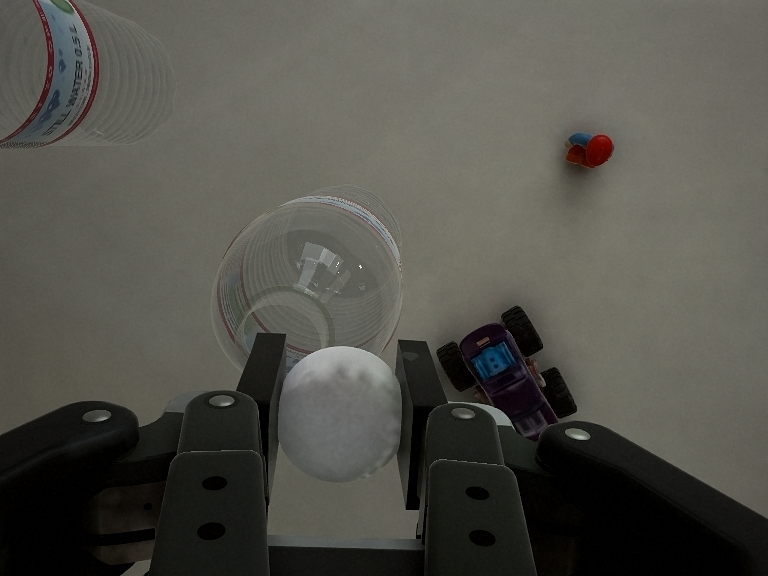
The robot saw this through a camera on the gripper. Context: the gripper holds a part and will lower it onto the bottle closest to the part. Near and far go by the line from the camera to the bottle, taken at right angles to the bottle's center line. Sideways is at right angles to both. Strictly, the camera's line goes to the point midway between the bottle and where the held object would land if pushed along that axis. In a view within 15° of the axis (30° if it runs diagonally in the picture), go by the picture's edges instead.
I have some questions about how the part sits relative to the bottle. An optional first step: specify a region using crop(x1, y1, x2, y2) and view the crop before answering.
crop(200, 206, 570, 576)
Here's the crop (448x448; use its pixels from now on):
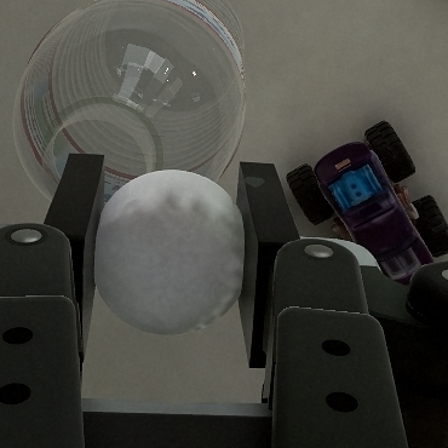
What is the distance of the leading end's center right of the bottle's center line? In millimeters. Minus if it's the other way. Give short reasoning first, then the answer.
Leading end at (171, 241), bottle at (94, 170)
Gap along the axis ≈ 21.7 mm
Pushed straight on, it lands at (179, 201)
Its miss has a component of 90.4 px right
Scale that way ≈ 4.69 px/mm
Offset = 90.4 / 4.69 = 19.3 mm
Final answer: +19.3
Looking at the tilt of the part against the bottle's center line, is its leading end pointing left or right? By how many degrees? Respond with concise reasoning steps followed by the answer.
Leading end at (171, 241)
10 mm back along its center line: (170, 263)
If it were straight, that would be at (166, 263)
The difference has a component of 4.3 px right
At about 5.68 px/mm, that's 4.3 / 5.68 = 0.8 mm
Its back end leans asin(0.8 / 10) = 5° that way, so its leading end points left
Final answer: 5 degrees left
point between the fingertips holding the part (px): (172, 210)
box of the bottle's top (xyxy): [41, 119, 146, 220]
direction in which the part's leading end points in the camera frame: [-0.06, -0.22, 0.97]
